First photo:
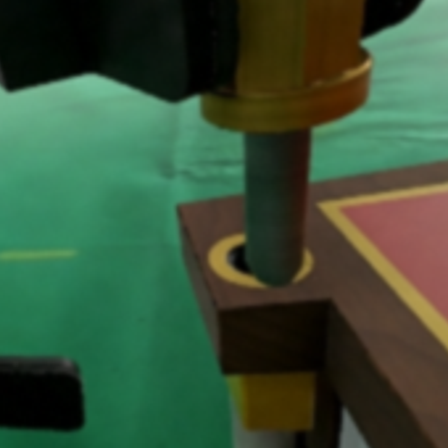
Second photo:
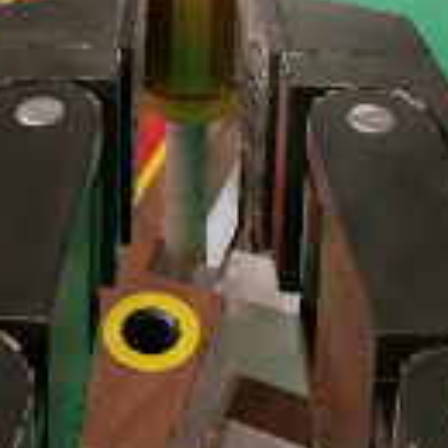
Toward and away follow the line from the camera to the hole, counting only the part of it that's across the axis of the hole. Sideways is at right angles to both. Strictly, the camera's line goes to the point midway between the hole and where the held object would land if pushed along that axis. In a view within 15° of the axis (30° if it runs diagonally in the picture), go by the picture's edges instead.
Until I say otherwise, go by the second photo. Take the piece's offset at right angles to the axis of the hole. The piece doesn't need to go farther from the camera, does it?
No, it doesn't.
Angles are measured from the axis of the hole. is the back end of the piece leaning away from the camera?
yes
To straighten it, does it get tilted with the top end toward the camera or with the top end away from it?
Top toward
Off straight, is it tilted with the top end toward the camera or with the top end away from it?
Top away
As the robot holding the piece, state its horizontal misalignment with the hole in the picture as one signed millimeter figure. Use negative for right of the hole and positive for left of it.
-4.4 mm
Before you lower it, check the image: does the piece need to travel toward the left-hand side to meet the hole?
Yes
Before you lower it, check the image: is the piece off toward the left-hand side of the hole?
No
